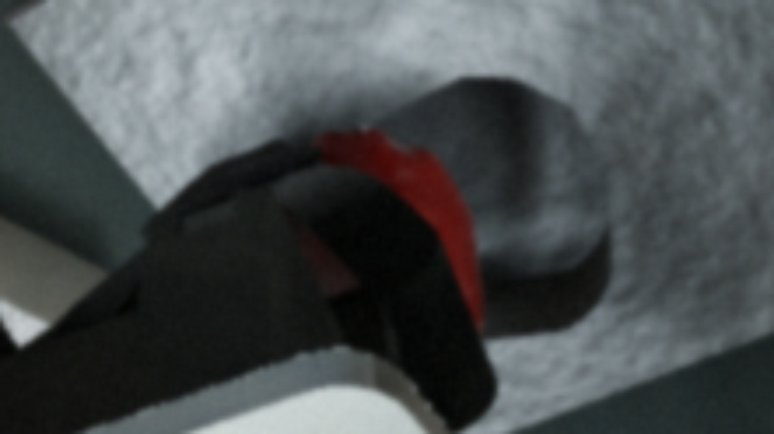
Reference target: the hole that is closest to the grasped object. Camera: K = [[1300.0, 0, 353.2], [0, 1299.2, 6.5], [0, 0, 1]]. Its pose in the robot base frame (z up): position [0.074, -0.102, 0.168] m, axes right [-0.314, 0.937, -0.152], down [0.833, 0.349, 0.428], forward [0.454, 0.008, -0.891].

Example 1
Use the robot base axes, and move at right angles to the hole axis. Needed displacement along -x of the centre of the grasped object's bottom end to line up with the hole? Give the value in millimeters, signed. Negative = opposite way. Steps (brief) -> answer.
Move right ≈ 19.1 mm, along [-0.17, 0.99, 0.00]
Move farther from the camera ≈ -8.1 mm, along [0.99, 0.17, 0.00]
x: 19.1 × -0.17 + -8.1 × 0.99 = -11.3 mm
Final answer: +11.3

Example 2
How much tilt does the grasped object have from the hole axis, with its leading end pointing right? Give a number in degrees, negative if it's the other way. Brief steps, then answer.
Leading end at (328, 268)
10 mm back along its center line: (326, 307)
If it were straight, that would be at (318, 306)
The difference has a component of 8.2 px right
At about 6.35 px/mm, that's 8.2 / 6.35 = 1.3 mm
Its rear end leans asin(1.3 / 10) = 7° that way, so its leading end points left
Final answer: -7

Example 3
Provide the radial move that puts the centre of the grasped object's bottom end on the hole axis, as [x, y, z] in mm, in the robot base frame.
[-11.1, 17.5, 0.0]

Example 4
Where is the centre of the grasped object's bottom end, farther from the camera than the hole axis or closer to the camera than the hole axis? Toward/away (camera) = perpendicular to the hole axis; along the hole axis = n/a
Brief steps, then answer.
Leading end at (328, 268), hole at (457, 219)
Gap along the axis ≈ 9.8 mm
Pushed straight in, it lands at (338, 233)
Its miss has a component of 39.2 px farther from the camera
Scale that way ≈ 4.86 px/mm
Offset = 39.2 / 4.86 = 8.1 mm
Final answer: farther

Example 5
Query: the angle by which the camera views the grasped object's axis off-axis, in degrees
37

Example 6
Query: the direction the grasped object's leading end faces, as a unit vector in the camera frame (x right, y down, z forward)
[0.02, -0.44, 0.90]

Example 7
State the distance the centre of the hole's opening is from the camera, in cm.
22.1 cm

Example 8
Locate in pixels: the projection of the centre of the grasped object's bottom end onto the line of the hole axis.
(452, 254)
